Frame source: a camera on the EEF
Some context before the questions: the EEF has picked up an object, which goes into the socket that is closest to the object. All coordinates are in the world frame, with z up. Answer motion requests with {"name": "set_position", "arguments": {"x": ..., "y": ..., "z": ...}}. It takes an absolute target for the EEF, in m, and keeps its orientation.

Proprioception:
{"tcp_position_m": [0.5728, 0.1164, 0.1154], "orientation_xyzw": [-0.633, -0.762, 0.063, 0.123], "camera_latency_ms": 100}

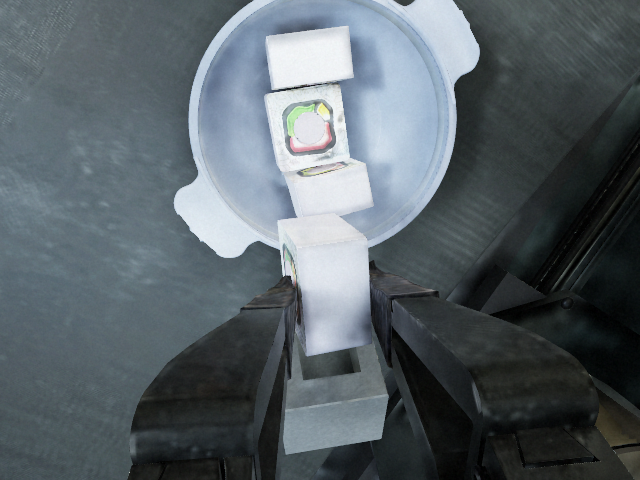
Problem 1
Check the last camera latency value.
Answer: 100 ms
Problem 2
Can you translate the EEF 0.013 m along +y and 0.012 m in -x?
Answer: {"name": "set_position", "arguments": {"x": 0.5608, "y": 0.1294, "z": 0.1154}}
